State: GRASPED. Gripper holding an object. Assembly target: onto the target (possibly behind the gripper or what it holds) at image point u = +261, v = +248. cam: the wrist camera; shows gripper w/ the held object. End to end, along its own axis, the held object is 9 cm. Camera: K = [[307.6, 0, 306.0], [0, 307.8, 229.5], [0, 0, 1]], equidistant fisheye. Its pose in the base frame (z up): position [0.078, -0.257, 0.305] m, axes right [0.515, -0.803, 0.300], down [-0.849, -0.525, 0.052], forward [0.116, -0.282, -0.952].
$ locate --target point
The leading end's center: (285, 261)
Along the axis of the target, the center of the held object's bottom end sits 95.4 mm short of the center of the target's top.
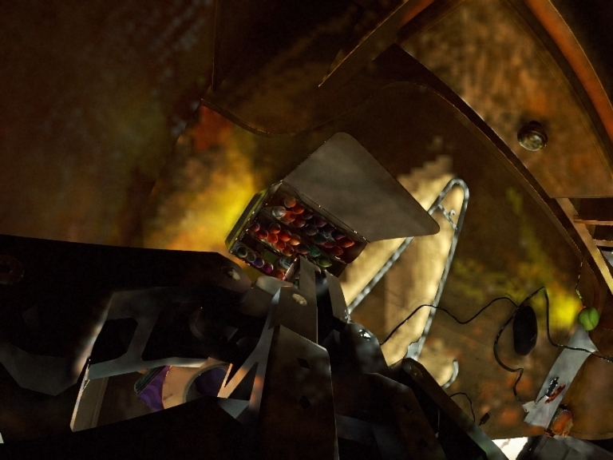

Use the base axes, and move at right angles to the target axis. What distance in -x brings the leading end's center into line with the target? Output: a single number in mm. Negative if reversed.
2
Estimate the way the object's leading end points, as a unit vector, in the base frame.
[-0.03, -0.13, -0.99]
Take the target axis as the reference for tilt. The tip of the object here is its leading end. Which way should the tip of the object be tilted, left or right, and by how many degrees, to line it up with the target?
Left, 6 degrees
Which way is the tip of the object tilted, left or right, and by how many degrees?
Right, 6 degrees
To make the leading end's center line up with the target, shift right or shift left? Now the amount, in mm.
Left, 1 mm
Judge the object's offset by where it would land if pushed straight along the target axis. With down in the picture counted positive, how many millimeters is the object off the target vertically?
-2 mm
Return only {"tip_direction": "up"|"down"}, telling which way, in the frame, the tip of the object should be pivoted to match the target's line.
{"tip_direction": "up"}
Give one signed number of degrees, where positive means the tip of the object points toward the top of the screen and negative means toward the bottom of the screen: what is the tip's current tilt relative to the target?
-5
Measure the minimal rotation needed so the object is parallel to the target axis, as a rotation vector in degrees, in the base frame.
[8, -2, 0]
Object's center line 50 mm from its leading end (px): (298, 267)
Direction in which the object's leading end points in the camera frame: [-0.20, 0.04, 0.98]
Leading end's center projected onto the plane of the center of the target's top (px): (262, 246)
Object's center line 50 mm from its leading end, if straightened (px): (307, 275)
